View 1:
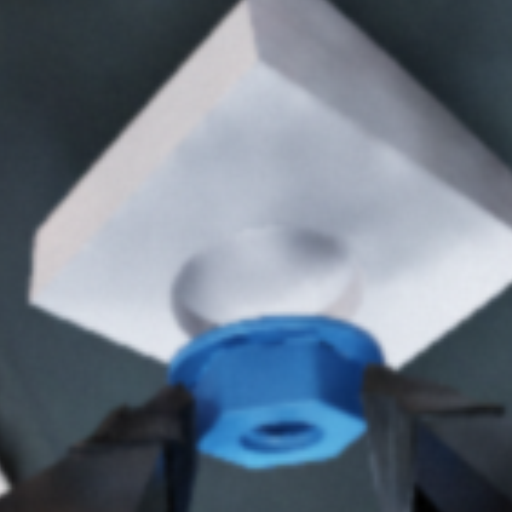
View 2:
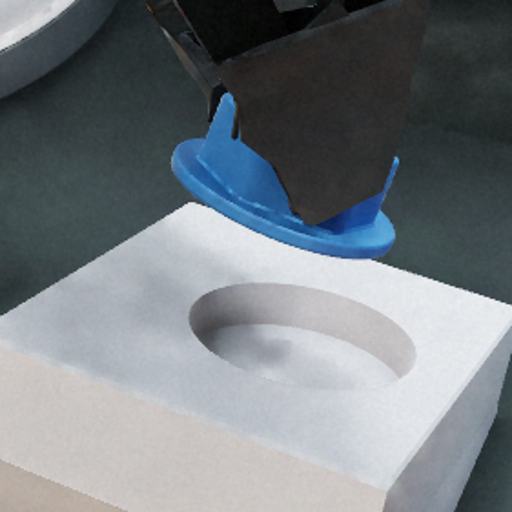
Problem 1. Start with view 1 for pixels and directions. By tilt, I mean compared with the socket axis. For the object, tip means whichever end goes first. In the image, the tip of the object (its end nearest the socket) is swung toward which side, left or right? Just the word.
right

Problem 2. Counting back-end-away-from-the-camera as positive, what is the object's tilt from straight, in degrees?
12 degrees

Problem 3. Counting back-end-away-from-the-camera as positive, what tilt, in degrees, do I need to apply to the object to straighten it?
-12 degrees

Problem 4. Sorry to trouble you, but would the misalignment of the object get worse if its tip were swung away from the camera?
No

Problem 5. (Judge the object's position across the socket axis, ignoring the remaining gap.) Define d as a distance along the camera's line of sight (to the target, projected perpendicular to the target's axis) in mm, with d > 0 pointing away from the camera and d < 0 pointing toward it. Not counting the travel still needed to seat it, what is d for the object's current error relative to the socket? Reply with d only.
-8.0

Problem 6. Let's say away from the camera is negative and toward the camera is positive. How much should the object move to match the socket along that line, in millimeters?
-8.0 mm
